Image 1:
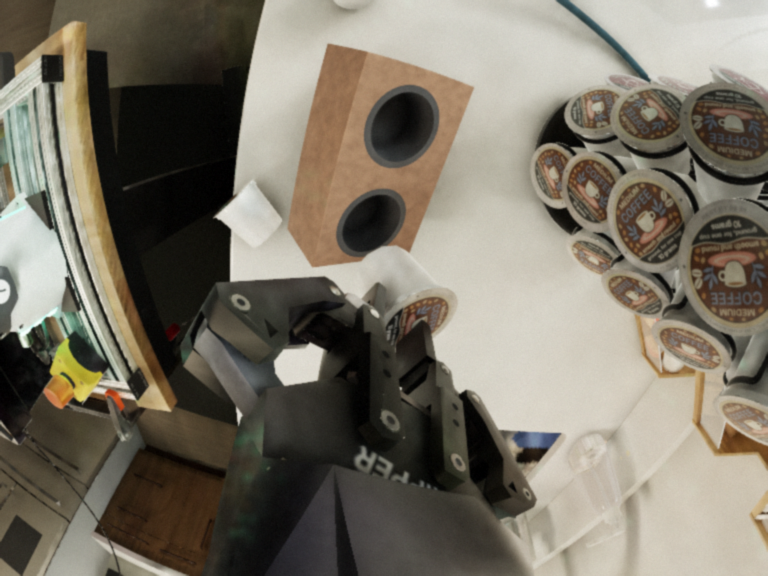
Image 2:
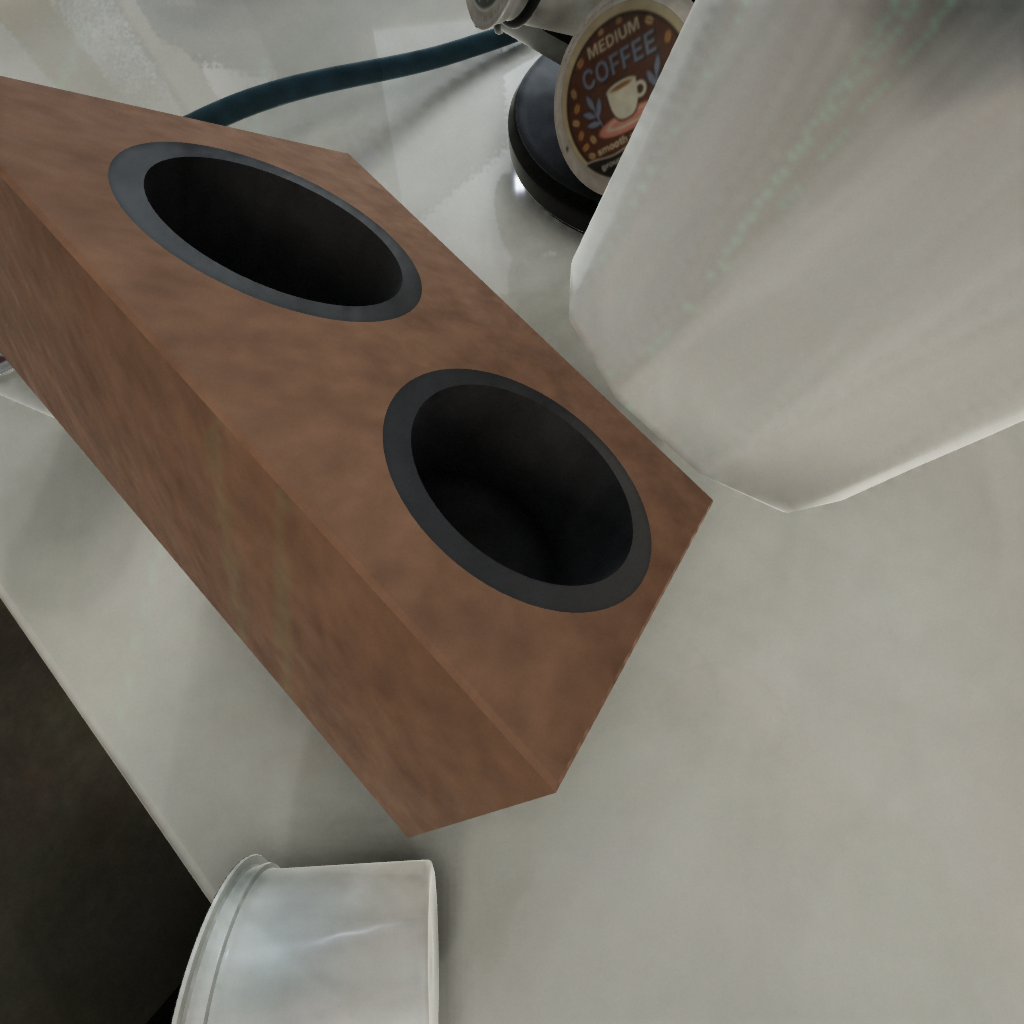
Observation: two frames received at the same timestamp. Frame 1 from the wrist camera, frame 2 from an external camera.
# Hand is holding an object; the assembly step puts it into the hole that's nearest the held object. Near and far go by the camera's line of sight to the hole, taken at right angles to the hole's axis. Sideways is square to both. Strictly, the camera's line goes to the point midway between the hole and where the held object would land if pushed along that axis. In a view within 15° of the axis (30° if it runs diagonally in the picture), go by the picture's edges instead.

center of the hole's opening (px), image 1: (372, 224)
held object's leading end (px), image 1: (381, 269)
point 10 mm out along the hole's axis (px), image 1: (380, 232)
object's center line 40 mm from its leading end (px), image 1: (412, 315)
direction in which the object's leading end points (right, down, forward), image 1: [-0.42, -0.66, 0.62]
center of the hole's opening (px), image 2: (532, 473)
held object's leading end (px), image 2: (707, 371)
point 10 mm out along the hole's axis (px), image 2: (563, 435)
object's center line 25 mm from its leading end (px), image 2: (980, 101)
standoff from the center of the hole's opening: 0.0349 m
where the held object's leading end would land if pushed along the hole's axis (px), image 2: (541, 541)
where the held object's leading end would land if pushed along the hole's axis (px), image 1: (354, 237)
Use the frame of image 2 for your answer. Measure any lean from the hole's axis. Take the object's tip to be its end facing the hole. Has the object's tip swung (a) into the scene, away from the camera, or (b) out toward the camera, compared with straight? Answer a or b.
a
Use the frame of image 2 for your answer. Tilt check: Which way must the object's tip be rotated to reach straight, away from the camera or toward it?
The tip must be rotated 7° toward the camera.
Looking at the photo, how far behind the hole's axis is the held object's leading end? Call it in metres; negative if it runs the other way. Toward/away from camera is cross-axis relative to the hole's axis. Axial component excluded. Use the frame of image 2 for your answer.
-0.0123
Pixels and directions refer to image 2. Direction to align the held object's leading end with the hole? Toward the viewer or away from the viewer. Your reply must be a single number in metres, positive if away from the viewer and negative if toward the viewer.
0.0123
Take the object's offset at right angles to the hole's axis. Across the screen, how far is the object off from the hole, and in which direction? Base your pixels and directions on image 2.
8.8 mm to the right
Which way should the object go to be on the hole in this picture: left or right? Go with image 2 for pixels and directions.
left
